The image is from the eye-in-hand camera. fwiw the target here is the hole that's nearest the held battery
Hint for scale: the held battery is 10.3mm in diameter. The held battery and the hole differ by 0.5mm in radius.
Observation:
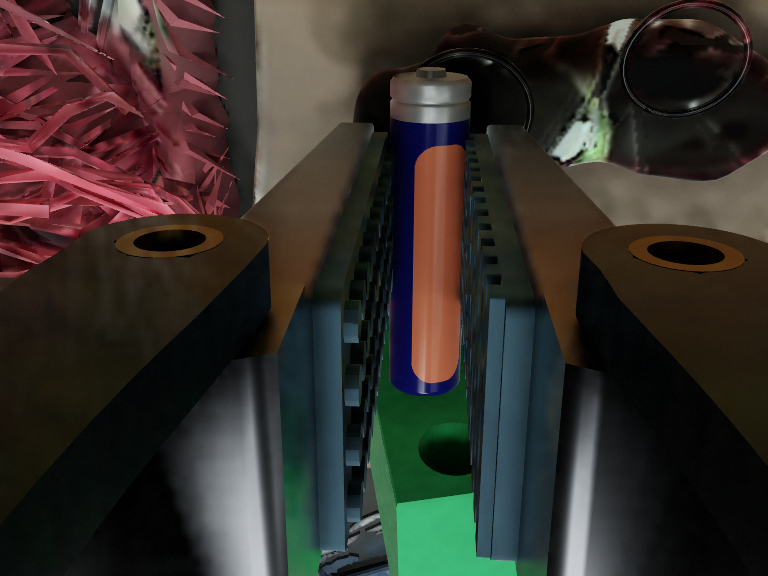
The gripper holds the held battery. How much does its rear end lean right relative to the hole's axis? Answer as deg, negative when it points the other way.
1
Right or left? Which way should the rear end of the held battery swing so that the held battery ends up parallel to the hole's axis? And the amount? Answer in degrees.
1° left
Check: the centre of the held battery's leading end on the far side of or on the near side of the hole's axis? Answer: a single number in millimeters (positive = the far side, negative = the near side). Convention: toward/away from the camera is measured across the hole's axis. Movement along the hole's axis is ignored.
-0.6
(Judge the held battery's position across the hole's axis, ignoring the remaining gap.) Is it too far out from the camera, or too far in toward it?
Too far in toward the camera, 0.6 mm.
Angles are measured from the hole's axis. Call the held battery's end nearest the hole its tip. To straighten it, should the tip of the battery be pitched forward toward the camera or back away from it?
The tip should be pitched back away from the camera.
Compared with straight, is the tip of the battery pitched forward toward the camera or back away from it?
The tip is pitched forward toward the camera.
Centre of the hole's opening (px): [454, 448]
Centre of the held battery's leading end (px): [424, 381]
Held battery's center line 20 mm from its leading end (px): [427, 251]
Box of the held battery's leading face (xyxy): [388, 365, 459, 398]
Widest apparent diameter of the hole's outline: 73 px
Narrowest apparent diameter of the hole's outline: 53 px
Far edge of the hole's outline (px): [454, 422]
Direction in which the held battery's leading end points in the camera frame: [0.00, 0.93, 0.37]
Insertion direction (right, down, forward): [0.03, 0.82, 0.58]
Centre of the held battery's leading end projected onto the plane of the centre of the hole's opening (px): [424, 450]
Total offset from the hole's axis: 4.7 mm
